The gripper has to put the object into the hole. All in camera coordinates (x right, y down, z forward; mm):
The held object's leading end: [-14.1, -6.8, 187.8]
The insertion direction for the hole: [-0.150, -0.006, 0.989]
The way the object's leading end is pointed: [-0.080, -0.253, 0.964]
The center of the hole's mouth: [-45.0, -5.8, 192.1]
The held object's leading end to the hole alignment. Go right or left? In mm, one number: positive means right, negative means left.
-30
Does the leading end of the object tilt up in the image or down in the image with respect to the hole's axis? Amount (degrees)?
up, 14 degrees
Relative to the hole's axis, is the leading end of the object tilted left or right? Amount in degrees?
right, 4 degrees
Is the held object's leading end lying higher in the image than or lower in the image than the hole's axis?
higher
